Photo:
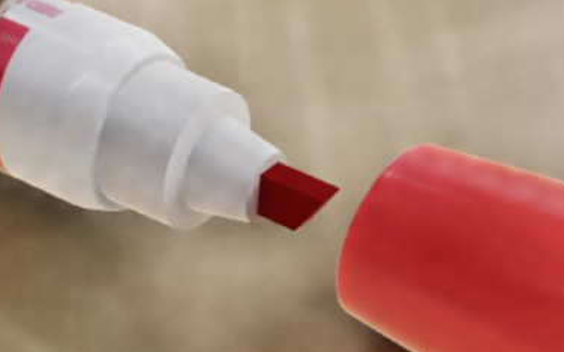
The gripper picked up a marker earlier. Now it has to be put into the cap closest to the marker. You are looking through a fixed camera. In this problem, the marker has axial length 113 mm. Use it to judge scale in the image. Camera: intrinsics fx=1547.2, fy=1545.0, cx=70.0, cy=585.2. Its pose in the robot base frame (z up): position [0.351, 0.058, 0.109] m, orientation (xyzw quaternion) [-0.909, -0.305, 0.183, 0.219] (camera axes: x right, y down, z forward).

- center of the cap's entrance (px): (390,230)
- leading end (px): (330,207)
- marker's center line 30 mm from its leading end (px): (62,90)
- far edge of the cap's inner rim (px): (419,242)
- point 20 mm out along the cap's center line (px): (204,149)
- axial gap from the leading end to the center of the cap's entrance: 5 mm
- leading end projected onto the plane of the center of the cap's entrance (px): (376,227)
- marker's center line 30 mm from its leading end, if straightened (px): (66,92)
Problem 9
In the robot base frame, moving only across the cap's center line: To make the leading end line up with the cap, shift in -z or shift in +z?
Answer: -z
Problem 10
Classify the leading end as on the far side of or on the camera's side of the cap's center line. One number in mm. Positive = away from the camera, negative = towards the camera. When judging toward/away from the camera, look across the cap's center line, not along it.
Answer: -3
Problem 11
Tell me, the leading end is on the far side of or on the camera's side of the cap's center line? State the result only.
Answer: camera's side
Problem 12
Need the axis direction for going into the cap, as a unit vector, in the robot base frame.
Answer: [1.00, 0.00, 0.00]
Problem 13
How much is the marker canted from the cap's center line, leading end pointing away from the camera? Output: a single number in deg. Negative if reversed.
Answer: 1
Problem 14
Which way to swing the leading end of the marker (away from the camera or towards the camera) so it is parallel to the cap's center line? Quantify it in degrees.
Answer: towards, 1°
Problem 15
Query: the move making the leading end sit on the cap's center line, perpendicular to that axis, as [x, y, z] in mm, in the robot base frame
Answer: [0.0, 1.9, -2.1]
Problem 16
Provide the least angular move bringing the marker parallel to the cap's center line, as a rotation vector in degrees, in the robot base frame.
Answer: [0, -1, -1]
